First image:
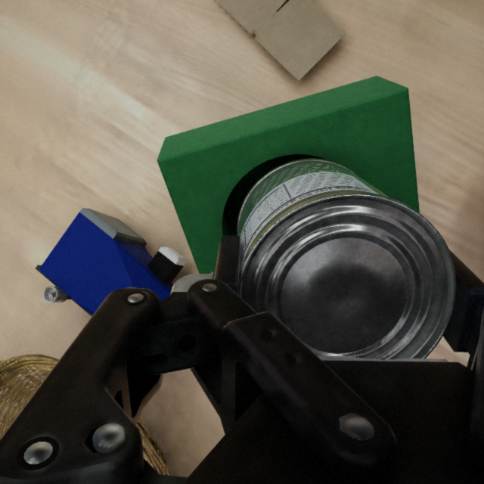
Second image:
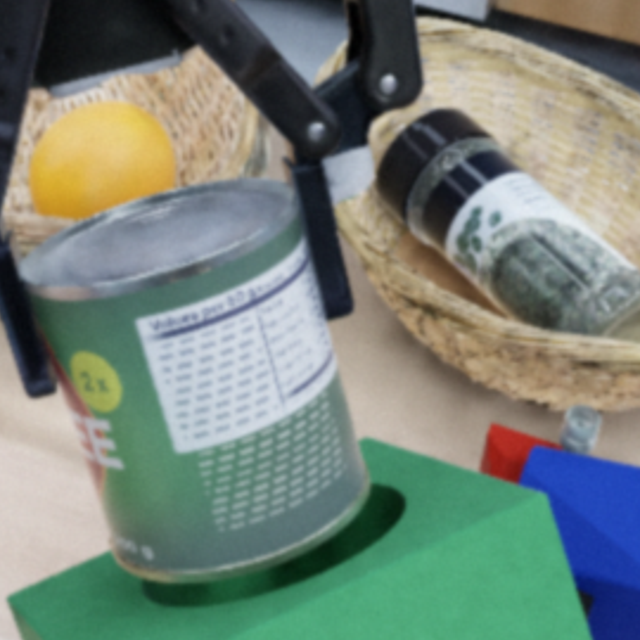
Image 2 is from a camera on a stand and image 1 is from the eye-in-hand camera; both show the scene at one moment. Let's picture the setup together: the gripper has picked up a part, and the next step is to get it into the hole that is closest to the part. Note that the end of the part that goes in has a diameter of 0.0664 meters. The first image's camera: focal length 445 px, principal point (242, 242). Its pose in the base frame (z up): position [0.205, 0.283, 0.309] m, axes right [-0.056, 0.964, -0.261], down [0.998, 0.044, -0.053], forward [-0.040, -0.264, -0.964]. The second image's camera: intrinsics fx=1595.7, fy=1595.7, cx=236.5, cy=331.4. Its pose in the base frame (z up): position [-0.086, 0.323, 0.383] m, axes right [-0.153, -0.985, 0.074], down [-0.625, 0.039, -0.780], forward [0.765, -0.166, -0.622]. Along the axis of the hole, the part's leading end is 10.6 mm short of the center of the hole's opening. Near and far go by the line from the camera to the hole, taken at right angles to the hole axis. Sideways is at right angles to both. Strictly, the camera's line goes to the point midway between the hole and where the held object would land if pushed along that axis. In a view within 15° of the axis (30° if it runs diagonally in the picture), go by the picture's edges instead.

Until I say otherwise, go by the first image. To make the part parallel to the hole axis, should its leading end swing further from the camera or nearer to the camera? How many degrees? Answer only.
Nearer, 9 degrees

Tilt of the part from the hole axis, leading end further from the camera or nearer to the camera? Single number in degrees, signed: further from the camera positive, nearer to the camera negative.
9

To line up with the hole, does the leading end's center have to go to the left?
Yes

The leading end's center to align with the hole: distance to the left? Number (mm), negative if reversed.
5
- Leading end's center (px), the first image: (308, 230)
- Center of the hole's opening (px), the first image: (293, 224)
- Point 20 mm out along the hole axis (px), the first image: (300, 243)
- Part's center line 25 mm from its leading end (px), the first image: (317, 247)
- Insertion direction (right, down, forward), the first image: [-0.06, -0.46, 0.89]
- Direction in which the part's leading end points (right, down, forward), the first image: [-0.01, -0.32, 0.95]
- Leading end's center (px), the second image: (240, 511)
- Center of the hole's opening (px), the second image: (272, 541)
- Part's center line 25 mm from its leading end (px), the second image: (213, 422)
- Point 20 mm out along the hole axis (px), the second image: (247, 468)
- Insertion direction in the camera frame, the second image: [0.32, 0.93, 0.18]
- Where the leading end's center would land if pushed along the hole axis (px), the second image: (254, 550)
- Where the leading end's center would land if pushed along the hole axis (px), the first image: (304, 220)
